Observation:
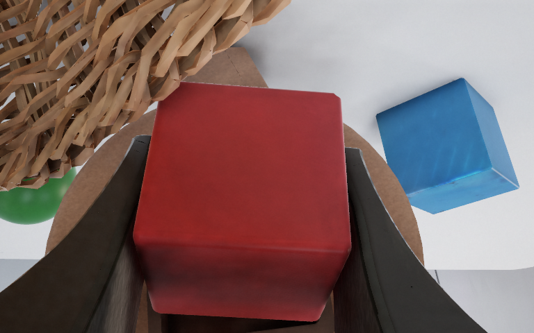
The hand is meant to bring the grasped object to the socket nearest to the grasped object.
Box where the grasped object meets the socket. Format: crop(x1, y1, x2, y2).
crop(50, 23, 360, 333)
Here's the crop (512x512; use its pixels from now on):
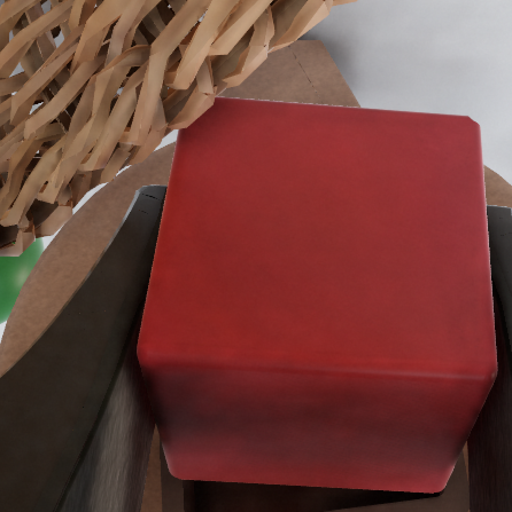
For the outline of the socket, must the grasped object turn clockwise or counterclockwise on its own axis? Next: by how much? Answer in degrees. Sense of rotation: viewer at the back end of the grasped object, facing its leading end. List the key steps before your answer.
Across its leading end, its midline runs from [187, 358] to [440, 373]
Matched to the socket, that would run from [186, 376] to [438, 355]
So it's rolled about 9° clockwise
So: 9° counterclockwise
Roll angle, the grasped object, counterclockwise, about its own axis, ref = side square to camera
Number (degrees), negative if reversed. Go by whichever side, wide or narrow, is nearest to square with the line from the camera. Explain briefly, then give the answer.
Across its leading end, its midline runs from [187, 358] to [440, 373]
Square to the camera, that would run from [188, 354] to [440, 377]
So it's rolled about 2° counterclockwise
So: +2
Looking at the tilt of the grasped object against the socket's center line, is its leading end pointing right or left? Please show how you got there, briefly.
Leading end at [315, 365]
30 mm back along its center line: [323, 284]
If it were straight, that would be at [308, 320]
The difference has a component of 13.9 px right
At about 6.03 px/mm, that's 13.9 / 6.03 = 2.3 mm
Its back end leans asin(2.3 / 30) = 4° that way, so its leading end points left
So: left
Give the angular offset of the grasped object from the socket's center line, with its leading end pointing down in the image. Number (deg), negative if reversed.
+13
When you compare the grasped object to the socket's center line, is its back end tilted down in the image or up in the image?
up
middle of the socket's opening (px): [304, 382]
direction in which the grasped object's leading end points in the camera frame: [-0.08, 0.57, 0.81]
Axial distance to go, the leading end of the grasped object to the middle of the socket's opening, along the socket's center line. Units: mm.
Can't tell exactly from nearly end-on: probably 11 to 31 mm. A side view would settle it.
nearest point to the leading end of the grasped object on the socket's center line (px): [300, 365]
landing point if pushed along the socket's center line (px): [317, 383]
